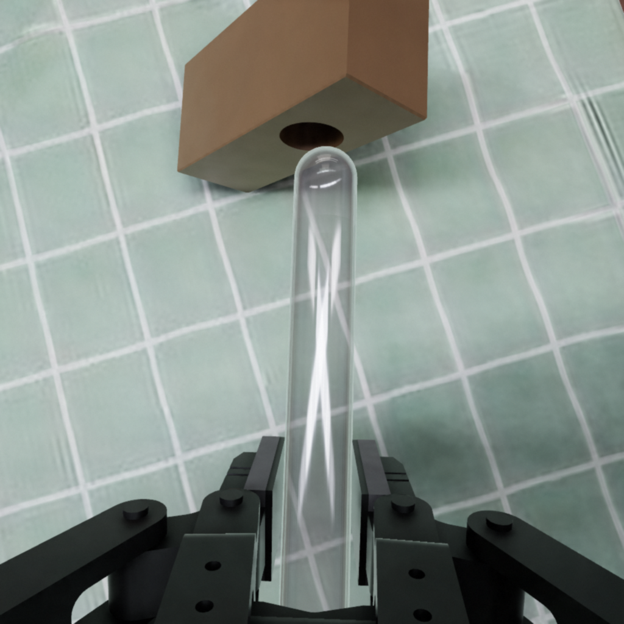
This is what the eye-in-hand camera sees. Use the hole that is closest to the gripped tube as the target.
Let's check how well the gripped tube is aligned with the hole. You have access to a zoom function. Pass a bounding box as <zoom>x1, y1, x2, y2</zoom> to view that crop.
<zoom>150, 50, 440, 340</zoom>
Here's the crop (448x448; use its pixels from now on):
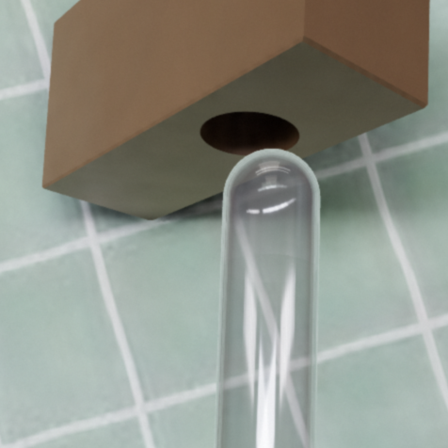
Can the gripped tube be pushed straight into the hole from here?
Not yet. Shift the gripped tube 4.8 mm to the left. Then slide it straight in.
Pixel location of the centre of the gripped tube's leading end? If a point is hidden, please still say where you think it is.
(272, 153)
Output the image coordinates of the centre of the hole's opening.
(249, 135)
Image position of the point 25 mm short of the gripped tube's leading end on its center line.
(269, 273)
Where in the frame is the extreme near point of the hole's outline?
(249, 111)
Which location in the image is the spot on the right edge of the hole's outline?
(299, 137)
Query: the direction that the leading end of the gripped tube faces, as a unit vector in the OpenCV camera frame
[0.03, -0.99, 0.14]
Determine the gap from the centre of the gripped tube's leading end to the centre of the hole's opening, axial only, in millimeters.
3.8 mm
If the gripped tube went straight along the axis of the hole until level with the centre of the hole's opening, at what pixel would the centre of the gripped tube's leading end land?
(273, 135)
